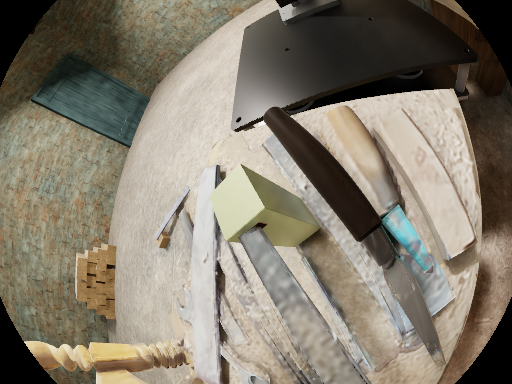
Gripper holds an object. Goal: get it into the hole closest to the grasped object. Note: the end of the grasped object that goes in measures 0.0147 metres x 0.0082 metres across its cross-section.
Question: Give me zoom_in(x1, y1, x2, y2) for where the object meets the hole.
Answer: zoom_in(210, 210, 310, 310)
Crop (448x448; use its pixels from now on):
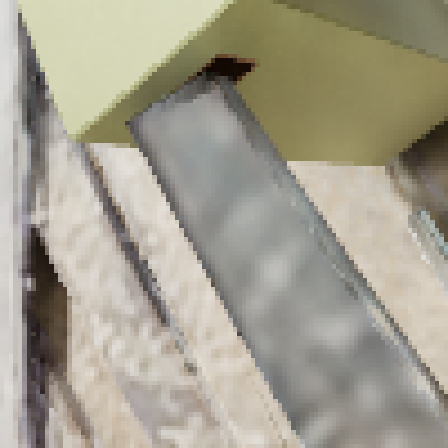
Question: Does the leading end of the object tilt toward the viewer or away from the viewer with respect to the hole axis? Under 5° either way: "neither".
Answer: neither
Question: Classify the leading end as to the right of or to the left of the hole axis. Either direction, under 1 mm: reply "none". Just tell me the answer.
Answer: Left
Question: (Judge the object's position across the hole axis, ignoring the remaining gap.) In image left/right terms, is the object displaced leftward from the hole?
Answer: Yes
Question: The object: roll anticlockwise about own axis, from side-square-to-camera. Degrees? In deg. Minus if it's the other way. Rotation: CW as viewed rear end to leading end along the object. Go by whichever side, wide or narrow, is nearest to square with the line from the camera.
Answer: +19
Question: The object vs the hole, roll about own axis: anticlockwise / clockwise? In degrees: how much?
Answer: Clockwise, 10°
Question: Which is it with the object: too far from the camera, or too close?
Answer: Too close to the camera, 3.6 mm.
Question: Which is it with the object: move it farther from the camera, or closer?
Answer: Move it farther from the camera, 3.6 mm.
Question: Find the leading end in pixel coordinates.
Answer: (175,97)
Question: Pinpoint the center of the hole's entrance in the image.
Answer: (198,93)
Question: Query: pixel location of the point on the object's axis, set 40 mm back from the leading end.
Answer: (336,355)
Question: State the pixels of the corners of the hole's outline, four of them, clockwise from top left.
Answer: (139,121), (218,55), (257,64), (180,127)
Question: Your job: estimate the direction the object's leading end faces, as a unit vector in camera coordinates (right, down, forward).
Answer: [-0.49, -0.70, 0.53]
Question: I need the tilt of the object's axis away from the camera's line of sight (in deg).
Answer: 67°
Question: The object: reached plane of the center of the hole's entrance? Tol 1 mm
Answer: Yes
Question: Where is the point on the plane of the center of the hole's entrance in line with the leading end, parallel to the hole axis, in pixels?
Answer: (173,93)
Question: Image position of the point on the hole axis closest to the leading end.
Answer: (200,97)
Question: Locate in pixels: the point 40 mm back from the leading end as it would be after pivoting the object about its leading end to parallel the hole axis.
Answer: (309,368)
